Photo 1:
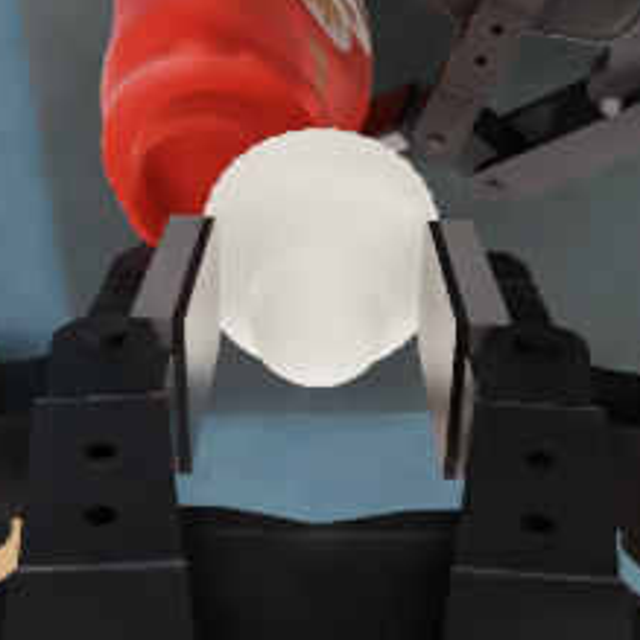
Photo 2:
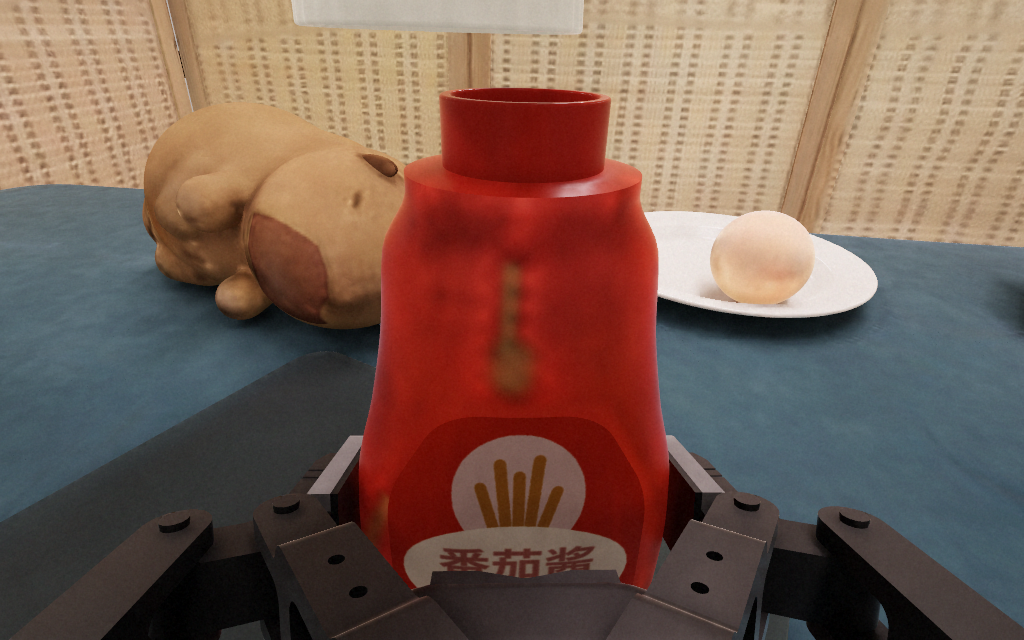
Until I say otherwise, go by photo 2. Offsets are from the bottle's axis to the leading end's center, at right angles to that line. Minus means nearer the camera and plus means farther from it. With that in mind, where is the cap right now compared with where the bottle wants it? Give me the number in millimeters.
-15 mm
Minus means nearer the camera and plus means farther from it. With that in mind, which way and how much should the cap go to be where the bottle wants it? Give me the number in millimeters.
+15 mm
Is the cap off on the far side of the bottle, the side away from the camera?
No
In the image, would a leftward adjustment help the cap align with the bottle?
No
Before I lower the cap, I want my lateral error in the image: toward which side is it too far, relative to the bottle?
The left.
